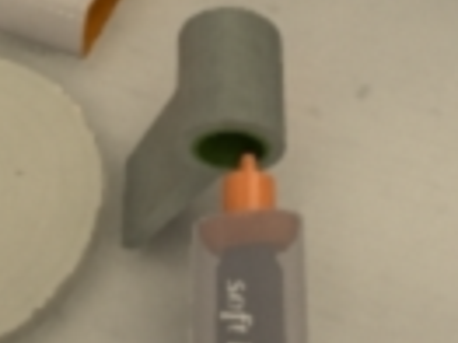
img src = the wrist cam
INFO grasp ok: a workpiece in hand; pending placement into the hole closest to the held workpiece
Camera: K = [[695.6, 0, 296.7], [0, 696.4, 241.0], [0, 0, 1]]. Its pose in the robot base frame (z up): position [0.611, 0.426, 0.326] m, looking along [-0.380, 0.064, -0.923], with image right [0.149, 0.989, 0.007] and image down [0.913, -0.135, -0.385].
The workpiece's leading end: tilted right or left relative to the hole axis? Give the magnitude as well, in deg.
0°
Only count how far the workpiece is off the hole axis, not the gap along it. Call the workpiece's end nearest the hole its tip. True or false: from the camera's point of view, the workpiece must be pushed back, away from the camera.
True
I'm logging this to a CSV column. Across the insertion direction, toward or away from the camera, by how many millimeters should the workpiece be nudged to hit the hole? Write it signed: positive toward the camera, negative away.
-5.9
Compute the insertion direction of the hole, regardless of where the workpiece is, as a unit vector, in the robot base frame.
[-0.99, 0.11, 0.00]
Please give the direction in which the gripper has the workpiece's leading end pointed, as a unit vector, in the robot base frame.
[-0.99, 0.11, 0.04]
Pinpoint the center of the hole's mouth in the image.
(231, 150)
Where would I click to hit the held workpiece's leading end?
(248, 154)
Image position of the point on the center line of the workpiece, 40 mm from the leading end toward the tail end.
(250, 326)
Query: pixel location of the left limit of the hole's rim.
(196, 150)
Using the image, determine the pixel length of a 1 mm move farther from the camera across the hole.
2.1
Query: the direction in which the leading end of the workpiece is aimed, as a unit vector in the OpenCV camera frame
[-0.04, -0.94, 0.35]
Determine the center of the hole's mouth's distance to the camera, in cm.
16.8 cm
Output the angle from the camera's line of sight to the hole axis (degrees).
60°
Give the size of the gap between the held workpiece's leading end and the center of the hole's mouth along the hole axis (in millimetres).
4.6 mm
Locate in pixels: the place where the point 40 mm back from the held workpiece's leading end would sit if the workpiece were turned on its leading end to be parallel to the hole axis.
(251, 324)
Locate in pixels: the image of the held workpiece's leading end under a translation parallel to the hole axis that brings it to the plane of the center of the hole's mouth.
(247, 137)
